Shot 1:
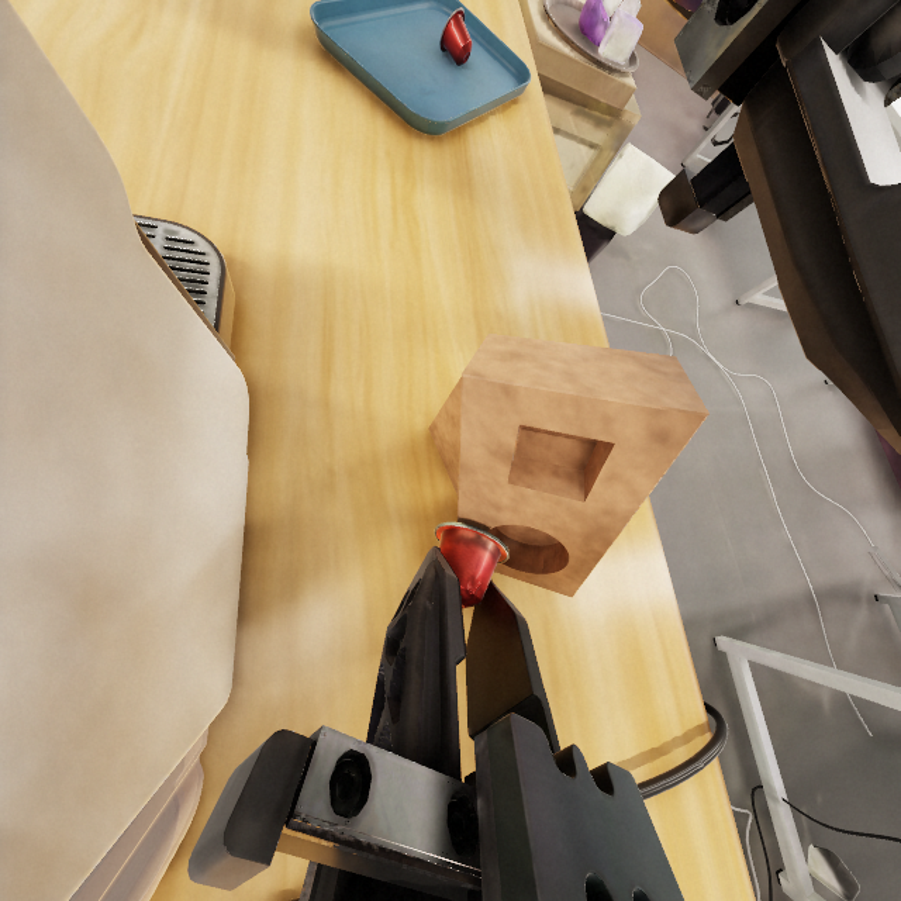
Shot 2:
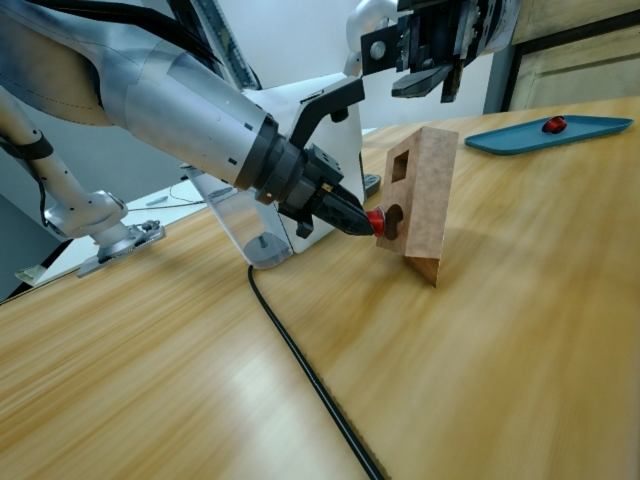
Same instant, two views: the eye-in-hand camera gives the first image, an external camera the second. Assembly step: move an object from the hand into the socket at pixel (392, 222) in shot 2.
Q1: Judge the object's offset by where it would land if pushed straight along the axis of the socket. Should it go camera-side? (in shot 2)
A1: Yes.
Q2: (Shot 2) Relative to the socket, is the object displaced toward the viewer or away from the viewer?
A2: Away from the viewer
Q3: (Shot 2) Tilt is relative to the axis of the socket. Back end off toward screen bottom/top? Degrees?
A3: Toward screen bottom, 7°
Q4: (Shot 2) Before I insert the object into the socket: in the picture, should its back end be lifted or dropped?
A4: Lifted
